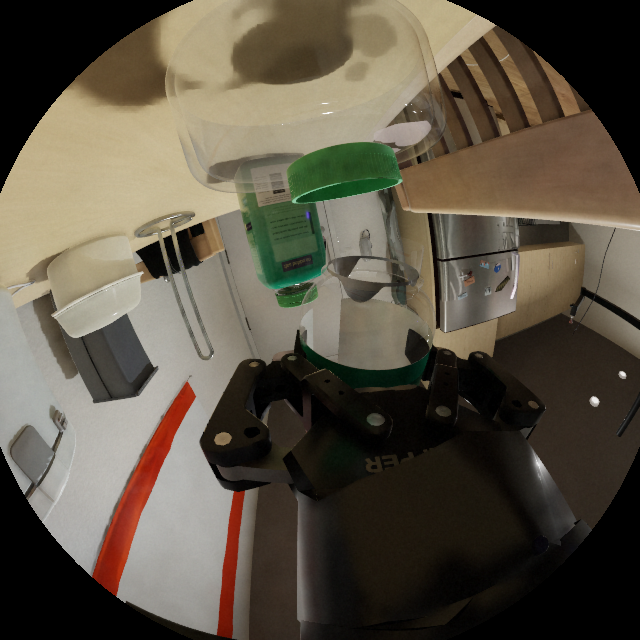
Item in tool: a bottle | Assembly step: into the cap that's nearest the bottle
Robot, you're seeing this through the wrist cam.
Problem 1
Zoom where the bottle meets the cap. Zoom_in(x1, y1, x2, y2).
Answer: zoom_in(230, 90, 570, 430)
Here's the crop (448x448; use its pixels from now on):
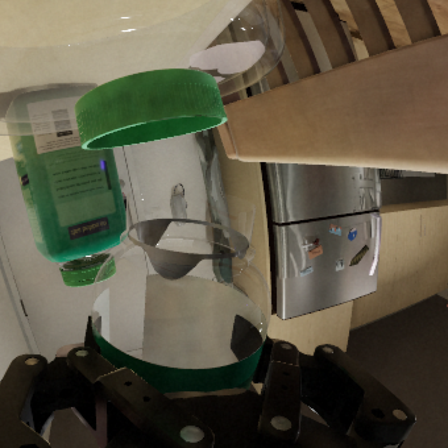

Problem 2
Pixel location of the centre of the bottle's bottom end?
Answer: [191, 197]

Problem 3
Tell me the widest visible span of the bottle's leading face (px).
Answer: 130 px

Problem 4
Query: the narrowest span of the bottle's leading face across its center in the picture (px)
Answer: 22 px

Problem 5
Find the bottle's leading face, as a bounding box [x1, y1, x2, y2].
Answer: [127, 187, 256, 212]

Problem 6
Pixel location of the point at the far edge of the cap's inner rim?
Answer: [157, 138]

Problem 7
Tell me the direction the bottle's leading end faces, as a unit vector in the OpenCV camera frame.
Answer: [0.00, -0.87, -0.49]

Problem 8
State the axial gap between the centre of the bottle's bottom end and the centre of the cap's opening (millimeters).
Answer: 28.8 mm

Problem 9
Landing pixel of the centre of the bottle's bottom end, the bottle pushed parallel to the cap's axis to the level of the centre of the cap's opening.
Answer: [177, 125]

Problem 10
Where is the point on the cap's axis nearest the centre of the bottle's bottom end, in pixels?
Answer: [167, 199]

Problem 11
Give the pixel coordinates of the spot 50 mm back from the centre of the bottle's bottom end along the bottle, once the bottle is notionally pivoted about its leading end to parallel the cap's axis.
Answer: [206, 313]

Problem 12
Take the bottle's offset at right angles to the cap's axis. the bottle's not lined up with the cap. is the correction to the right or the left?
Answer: to the left

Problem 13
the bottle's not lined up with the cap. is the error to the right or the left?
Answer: to the right

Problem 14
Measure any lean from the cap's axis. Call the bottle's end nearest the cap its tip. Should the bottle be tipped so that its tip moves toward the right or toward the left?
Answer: Its tip should move toward the left.

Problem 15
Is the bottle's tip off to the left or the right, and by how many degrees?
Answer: The right, 13°

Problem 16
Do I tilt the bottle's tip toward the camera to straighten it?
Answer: No.

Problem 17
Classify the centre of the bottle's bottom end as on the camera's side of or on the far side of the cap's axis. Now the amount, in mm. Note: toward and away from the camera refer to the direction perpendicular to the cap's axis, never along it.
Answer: Can't tell exactly from this view: somewhere between 13.0 mm to the camera's side and 4.0 mm to the far side. A closer look or another angle would help.
